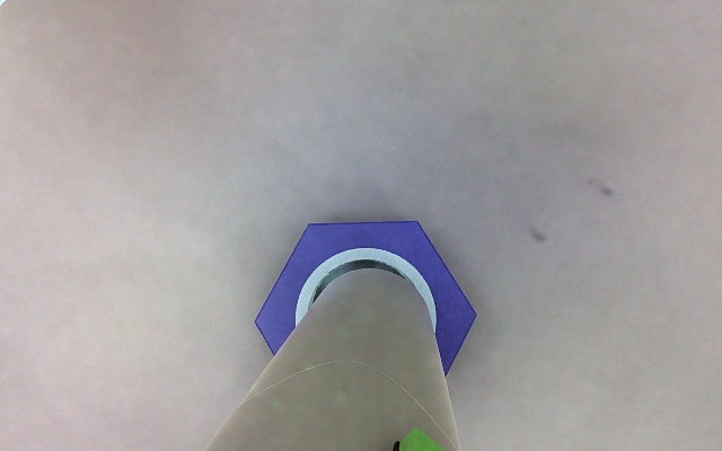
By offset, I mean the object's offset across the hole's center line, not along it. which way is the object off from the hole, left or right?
right

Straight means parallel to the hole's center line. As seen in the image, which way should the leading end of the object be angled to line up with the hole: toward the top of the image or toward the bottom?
bottom

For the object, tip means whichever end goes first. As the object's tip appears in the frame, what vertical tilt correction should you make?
Tip tilted down

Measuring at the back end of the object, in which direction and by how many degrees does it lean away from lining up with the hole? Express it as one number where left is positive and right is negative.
+8°

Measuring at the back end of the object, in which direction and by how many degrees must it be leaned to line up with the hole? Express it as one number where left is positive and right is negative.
-8°

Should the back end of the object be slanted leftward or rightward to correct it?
It should be slanted rightward.
